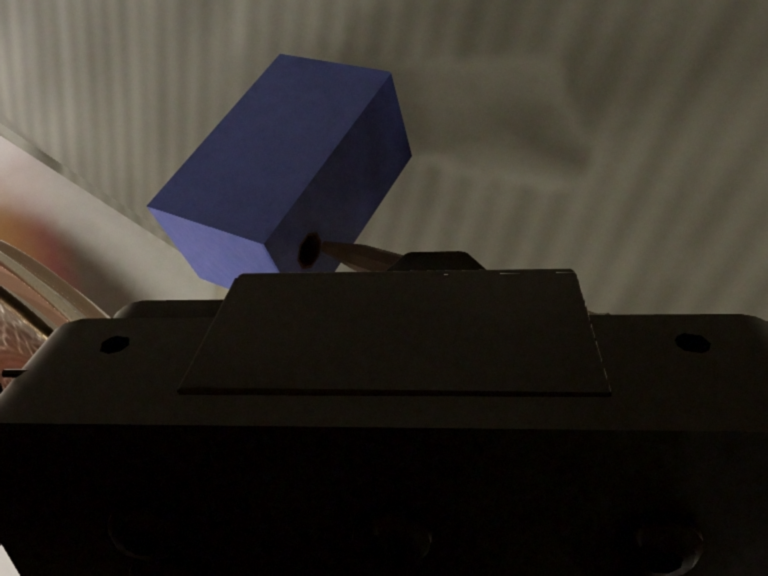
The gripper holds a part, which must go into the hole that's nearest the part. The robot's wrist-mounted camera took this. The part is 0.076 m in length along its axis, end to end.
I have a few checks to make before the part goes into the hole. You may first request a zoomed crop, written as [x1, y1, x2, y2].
[260, 170, 410, 320]
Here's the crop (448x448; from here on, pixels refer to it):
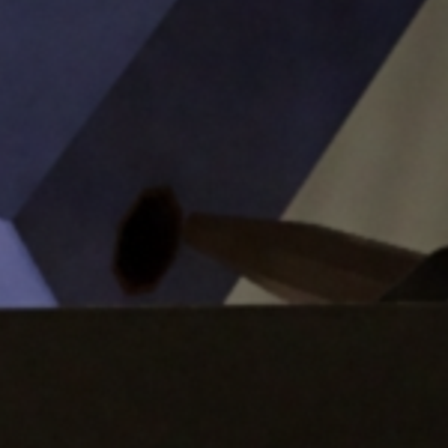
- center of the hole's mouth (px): (148, 241)
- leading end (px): (190, 227)
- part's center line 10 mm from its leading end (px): (279, 255)
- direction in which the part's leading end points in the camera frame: [-0.80, -0.27, 0.54]
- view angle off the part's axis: 52°
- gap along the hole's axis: 2 mm
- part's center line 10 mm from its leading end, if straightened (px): (286, 257)
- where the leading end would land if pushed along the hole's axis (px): (168, 220)
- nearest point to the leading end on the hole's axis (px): (170, 248)

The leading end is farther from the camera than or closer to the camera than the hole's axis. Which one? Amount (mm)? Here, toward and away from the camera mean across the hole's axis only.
2 mm farther

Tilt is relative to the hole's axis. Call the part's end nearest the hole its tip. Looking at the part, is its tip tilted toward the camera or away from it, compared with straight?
away
